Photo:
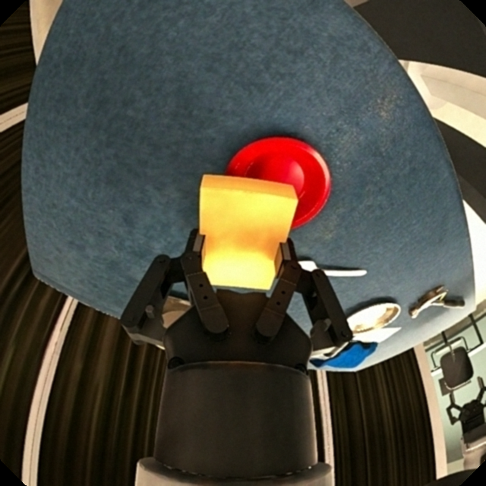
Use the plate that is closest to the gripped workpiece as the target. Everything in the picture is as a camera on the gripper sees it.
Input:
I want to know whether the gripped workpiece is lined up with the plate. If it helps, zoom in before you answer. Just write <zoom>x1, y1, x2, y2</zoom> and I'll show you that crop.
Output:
<zoom>70, 70, 360, 360</zoom>
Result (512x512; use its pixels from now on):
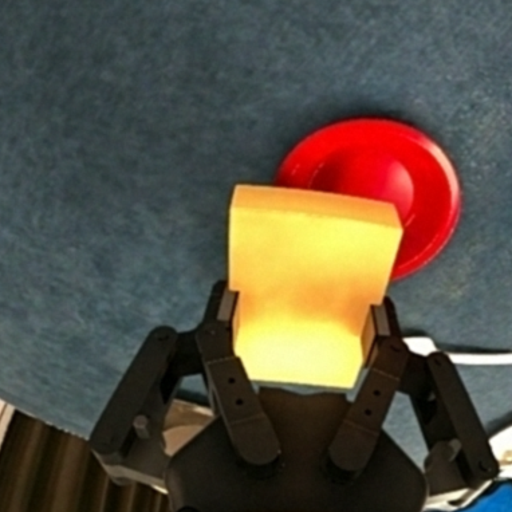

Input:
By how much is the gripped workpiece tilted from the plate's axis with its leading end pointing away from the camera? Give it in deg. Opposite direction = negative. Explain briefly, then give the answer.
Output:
If it were straight, the gripped workpiece would be seen about 41° from end-on
It's seen about 38° from end-on
Its tail end leans 41 - 38 = 3° nearer to the camera, so its leading end points further from the camera
So: 3

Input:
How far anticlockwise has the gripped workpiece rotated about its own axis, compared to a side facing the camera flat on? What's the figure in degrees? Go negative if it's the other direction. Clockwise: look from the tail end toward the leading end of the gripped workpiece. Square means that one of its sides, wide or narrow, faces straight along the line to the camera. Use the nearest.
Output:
-5

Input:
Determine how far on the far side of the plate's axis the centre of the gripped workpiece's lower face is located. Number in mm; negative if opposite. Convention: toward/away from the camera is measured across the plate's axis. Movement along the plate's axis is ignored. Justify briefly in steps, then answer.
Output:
Leading end at (304, 284), plate at (367, 211)
Gap along the axis ≈ 21.7 mm
Pushed straight on, it lands at (304, 258)
Its miss has a component of 41.4 px further from the camera
Scale that way ≈ 1.58 px/mm
Offset = 41.4 / 1.58 = 26.2 mm
So: 26.2

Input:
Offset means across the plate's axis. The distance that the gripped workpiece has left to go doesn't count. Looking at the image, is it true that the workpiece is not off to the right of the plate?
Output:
Yes
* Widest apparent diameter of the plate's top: 191 px
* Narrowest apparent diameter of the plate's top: 164 px
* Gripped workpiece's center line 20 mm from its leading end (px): (303, 310)
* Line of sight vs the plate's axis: 31 degrees
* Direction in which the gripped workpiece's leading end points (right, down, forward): [0.02, -0.65, 0.76]
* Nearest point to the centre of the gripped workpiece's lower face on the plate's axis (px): (372, 235)
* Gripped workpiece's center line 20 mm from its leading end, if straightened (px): (303, 312)
